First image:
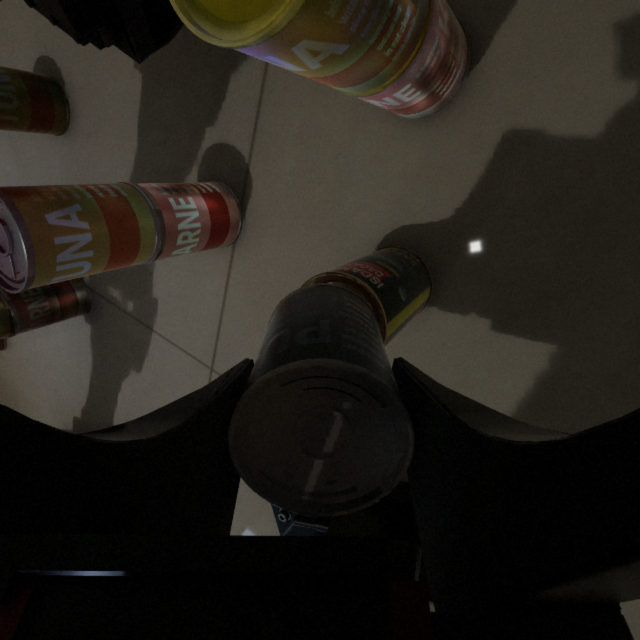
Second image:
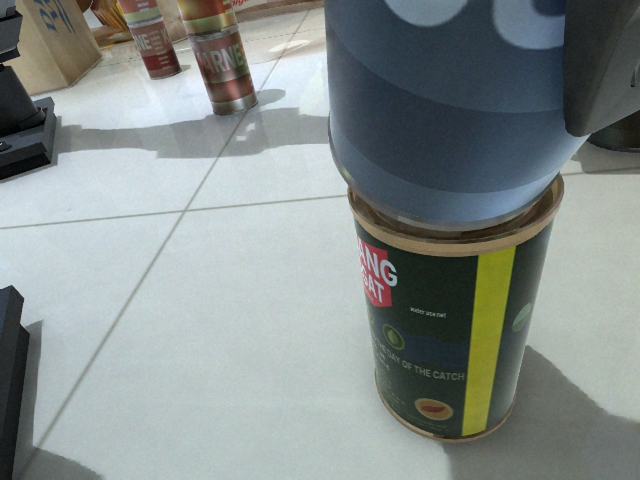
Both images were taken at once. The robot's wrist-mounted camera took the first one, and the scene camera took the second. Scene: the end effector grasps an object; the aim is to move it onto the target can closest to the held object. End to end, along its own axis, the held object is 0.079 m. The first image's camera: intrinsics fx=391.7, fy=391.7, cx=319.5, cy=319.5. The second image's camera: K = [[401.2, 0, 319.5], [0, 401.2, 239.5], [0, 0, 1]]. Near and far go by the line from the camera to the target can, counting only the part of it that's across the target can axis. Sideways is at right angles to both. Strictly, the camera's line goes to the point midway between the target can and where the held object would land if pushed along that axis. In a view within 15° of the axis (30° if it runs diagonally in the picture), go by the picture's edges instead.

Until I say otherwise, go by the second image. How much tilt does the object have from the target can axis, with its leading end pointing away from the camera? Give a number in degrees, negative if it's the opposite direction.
26
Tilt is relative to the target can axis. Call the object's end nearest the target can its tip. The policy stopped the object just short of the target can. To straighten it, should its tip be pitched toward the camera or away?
Its tip should be pitched toward the camera.
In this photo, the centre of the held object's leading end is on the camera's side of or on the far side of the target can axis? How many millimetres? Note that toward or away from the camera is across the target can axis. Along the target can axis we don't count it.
Camera's side, 1.5 mm
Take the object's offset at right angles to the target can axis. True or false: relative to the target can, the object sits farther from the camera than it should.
False
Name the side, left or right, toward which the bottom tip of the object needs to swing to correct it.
right
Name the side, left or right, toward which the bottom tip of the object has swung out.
left
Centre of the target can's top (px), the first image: [335, 323]
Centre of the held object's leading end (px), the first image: [323, 337]
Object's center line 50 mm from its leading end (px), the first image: [321, 392]
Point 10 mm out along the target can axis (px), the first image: [326, 330]
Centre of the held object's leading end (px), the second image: [441, 130]
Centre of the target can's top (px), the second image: [447, 178]
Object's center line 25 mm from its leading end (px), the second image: [471, 37]
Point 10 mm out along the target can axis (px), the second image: [448, 142]
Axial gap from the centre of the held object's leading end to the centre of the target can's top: 14.1 mm
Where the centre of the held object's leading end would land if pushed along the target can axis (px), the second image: [440, 181]
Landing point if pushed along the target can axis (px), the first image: [336, 328]
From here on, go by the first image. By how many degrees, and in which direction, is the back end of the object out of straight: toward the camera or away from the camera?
22°, toward the camera
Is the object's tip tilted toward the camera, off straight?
No.
